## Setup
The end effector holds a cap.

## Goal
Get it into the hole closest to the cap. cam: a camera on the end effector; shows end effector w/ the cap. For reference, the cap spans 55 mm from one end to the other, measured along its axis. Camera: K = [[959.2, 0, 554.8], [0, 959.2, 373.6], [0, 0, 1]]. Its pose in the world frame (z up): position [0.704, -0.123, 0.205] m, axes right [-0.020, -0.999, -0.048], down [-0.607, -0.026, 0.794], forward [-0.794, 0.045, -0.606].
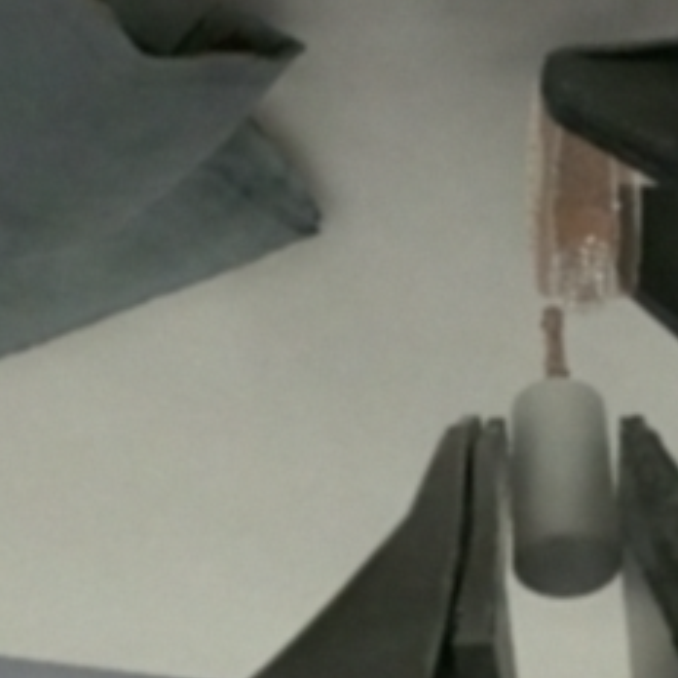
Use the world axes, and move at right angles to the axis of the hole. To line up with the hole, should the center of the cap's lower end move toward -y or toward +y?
-y
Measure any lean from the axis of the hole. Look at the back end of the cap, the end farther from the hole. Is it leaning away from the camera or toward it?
Toward it
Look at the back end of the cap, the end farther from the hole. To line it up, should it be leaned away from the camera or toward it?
Away
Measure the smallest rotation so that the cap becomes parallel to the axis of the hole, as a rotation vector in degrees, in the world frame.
[-5, -10, 0]
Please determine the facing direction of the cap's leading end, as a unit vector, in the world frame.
[-0.17, 0.09, -0.98]
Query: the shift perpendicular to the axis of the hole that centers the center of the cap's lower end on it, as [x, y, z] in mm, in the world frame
[0.2, -5.3, 0.0]
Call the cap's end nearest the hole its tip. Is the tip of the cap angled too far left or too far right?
Too far left
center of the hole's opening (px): (582, 300)
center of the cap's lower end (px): (551, 311)
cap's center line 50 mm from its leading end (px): (565, 545)
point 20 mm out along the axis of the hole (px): (579, 393)
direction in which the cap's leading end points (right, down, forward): [-0.04, -0.68, 0.74]
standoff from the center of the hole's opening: 2.5 mm
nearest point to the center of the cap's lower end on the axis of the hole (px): (582, 311)
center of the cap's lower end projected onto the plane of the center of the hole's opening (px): (552, 300)
